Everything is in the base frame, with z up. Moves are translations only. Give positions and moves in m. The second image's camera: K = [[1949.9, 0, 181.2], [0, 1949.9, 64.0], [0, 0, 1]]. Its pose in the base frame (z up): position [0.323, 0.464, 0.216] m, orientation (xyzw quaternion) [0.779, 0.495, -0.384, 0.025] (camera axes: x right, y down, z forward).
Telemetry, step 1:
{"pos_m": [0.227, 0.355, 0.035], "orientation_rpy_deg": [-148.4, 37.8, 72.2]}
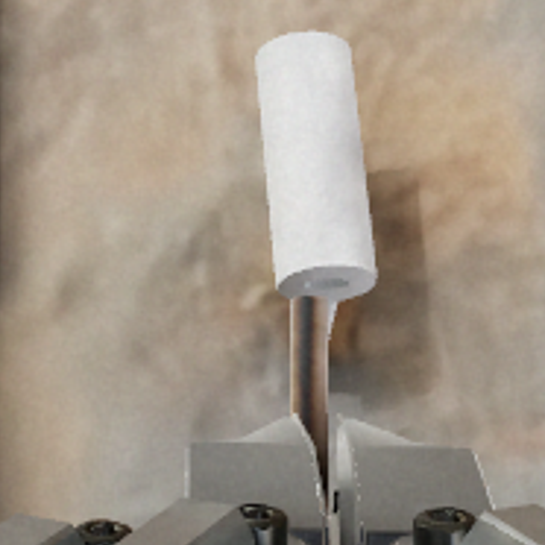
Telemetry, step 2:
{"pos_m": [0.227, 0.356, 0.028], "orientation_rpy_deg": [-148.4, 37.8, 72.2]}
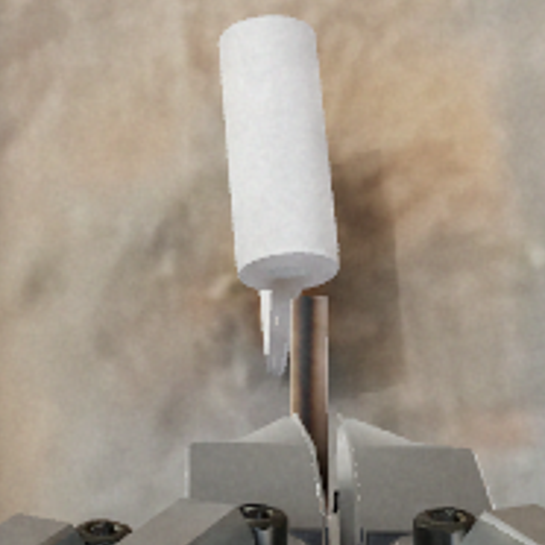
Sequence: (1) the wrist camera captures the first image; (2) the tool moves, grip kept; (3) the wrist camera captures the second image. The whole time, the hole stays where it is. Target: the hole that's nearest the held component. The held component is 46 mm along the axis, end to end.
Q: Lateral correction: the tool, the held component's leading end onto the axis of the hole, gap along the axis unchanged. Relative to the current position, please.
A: [0.000, -0.002, 0.001]

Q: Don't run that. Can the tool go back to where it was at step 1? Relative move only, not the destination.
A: [0.000, -0.001, 0.007]
